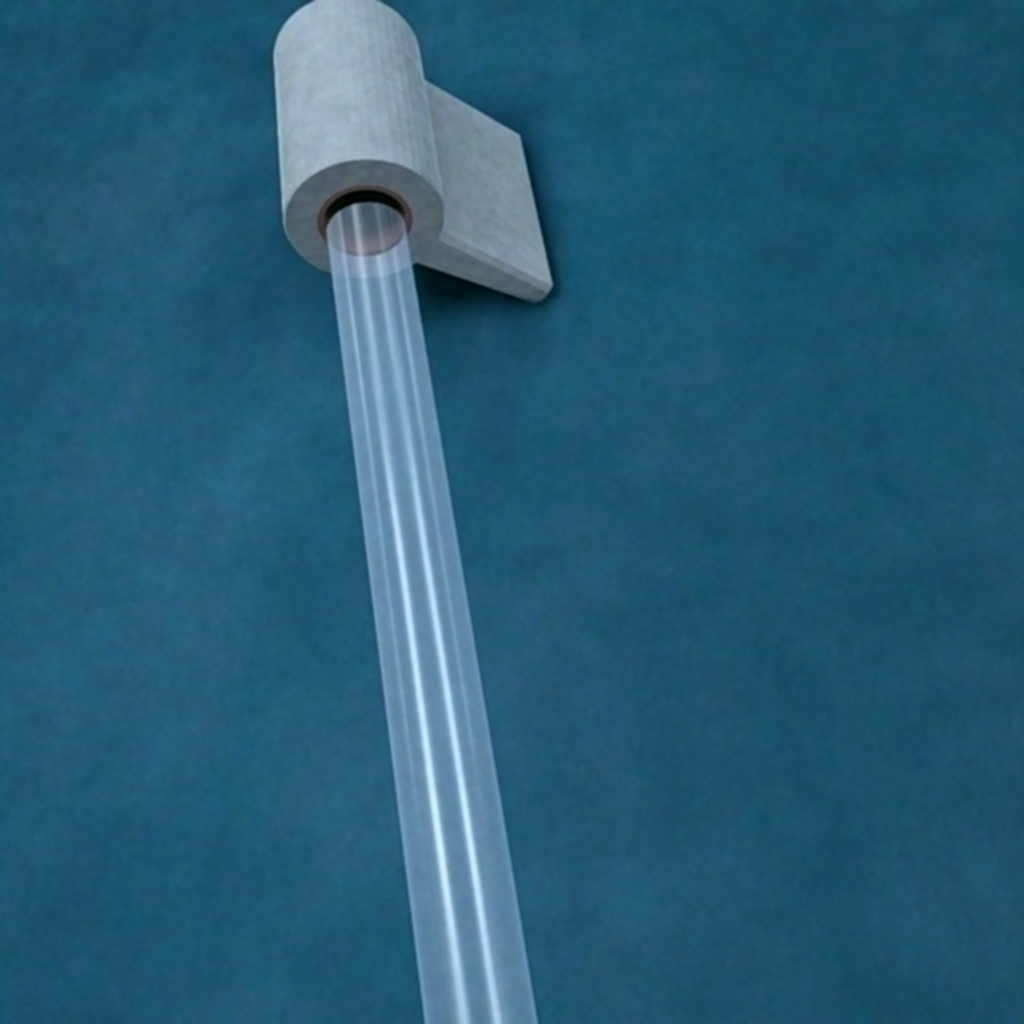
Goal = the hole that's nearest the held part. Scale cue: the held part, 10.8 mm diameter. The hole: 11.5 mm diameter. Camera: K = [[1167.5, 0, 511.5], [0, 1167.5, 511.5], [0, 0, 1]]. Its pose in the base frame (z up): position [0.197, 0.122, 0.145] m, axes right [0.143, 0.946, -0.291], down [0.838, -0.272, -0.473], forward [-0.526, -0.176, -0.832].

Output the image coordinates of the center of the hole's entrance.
(365, 222)
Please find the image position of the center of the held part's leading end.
(366, 230)
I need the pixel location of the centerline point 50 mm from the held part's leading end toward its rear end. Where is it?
(412, 549)
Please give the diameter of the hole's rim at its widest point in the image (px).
84 px
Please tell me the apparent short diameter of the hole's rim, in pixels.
62 px
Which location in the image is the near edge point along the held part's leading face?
(363, 202)
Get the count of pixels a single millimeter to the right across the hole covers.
7.3
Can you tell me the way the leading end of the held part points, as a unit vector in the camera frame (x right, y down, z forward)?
[-0.17, -0.87, 0.46]
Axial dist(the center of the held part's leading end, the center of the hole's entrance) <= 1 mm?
yes
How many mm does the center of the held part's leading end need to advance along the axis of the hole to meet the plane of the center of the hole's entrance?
0.5 mm
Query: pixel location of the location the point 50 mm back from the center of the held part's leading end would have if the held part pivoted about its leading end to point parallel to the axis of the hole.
(399, 536)
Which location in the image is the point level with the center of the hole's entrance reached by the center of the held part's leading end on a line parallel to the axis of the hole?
(365, 228)
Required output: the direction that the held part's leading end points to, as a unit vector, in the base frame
[-1.00, 0.00, 0.07]
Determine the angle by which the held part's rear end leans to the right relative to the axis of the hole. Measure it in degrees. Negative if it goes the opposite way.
+2
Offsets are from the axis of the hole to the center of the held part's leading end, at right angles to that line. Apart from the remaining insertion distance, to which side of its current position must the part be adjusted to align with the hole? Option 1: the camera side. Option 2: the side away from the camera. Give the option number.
1
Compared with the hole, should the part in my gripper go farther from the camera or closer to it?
It should go closer to the camera.
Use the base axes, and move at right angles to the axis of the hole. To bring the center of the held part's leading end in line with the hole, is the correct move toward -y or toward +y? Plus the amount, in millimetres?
+y, 0.4 mm
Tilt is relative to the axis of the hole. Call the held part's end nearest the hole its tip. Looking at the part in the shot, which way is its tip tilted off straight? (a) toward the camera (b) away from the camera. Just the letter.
a
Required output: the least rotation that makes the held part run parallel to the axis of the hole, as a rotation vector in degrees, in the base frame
[0, -4, 0]
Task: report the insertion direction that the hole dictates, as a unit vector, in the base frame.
[-1.00, 0.00, 0.00]
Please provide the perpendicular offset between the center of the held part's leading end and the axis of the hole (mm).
1.1 mm
